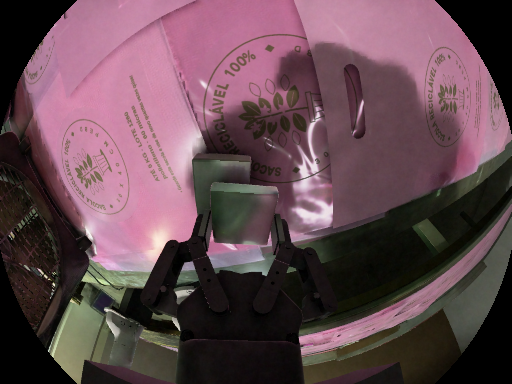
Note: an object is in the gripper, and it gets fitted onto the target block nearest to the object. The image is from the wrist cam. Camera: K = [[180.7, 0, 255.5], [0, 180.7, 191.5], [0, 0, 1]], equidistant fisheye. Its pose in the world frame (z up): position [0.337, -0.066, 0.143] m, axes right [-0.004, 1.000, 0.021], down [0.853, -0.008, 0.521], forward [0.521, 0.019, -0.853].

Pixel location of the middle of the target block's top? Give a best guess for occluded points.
[220, 197]
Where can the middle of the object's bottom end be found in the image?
[242, 212]
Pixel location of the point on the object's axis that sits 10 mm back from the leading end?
[242, 219]
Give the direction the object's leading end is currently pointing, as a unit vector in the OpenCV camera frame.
[-0.03, -0.58, 0.81]
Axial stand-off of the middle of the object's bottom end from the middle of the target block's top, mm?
6 mm
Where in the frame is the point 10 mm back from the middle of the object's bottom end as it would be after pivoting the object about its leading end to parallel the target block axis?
[242, 219]
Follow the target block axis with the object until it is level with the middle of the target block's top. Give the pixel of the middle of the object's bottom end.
[242, 209]
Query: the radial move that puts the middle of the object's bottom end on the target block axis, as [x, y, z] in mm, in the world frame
[-15.4, -21.7, 0.0]
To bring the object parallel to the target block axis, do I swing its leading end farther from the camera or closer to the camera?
Farther
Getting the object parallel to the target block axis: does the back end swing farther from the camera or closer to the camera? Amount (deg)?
4 degrees closer
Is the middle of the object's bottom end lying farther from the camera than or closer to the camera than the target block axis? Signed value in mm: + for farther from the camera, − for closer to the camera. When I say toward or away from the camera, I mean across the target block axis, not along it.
11
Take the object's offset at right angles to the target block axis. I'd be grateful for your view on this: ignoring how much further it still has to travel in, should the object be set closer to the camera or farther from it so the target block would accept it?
closer
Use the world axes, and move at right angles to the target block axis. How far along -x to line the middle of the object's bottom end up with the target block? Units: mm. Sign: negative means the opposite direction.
15
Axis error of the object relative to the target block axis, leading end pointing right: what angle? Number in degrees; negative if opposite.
-2
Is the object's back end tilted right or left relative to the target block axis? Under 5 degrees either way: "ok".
ok
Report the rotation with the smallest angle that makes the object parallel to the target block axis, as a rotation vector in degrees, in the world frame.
[1, -4, 0]
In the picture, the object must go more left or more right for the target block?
More left
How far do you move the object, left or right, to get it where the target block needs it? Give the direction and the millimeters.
24 mm left
